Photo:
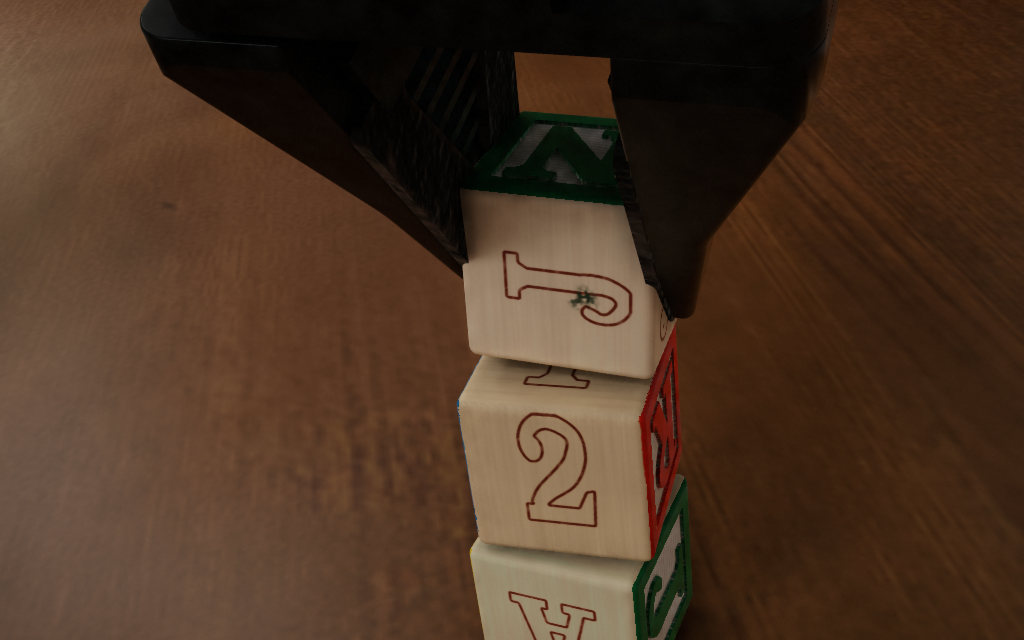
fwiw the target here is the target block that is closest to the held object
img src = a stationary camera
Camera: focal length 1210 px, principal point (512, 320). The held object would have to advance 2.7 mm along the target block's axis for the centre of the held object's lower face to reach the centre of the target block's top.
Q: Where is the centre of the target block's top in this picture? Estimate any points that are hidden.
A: (568, 354)
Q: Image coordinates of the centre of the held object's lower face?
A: (584, 320)
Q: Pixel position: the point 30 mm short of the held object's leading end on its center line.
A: (580, 153)
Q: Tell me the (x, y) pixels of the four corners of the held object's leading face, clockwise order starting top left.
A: (526, 265), (693, 286), (652, 384), (466, 357)
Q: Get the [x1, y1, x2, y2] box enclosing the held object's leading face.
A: [466, 265, 693, 384]
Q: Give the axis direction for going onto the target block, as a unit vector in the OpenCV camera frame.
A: [0.11, 0.85, 0.52]
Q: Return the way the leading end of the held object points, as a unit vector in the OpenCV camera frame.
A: [0.05, 0.85, 0.53]
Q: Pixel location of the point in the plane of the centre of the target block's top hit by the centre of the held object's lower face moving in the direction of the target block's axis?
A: (585, 333)
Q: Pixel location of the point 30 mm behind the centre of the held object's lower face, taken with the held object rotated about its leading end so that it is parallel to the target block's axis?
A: (568, 153)
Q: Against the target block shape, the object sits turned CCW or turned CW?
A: CW
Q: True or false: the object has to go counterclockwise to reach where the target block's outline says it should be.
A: True.
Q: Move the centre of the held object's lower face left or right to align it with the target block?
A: left
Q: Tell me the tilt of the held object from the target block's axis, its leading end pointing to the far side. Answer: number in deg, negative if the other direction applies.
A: 1
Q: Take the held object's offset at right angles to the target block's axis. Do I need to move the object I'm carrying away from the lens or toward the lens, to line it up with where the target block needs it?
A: I need to move it toward the lens.
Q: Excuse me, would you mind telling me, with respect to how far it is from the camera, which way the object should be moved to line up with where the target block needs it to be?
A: Nearer the camera
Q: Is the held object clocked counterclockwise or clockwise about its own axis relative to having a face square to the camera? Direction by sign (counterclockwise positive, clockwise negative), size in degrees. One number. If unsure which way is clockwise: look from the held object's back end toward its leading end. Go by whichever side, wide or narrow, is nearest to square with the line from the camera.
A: -17
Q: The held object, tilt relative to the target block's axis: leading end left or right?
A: left
